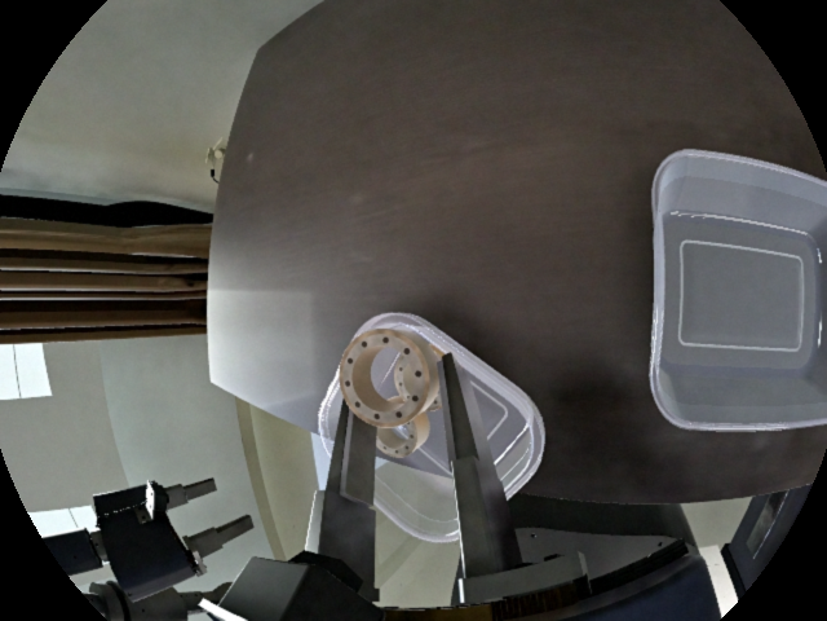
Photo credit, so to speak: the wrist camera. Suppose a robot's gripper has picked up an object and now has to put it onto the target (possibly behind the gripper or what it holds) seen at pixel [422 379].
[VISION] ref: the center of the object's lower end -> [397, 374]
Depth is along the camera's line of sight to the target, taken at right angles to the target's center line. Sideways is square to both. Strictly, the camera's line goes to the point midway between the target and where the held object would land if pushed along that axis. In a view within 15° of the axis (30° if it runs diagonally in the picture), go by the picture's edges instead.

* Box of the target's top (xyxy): [393, 346, 453, 411]
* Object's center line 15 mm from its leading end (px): [384, 378]
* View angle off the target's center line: 30 deg
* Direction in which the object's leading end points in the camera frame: [0.32, 0.09, 0.94]
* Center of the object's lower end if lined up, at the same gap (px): [379, 398]
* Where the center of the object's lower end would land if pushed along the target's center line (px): [437, 359]

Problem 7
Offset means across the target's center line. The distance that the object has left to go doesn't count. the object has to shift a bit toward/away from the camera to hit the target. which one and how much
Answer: away, 15.2 mm

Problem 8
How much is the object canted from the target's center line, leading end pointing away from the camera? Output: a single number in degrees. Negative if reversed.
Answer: 12

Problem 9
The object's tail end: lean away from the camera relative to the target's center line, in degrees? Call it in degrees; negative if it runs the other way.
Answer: -12
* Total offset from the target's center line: 17.0 mm
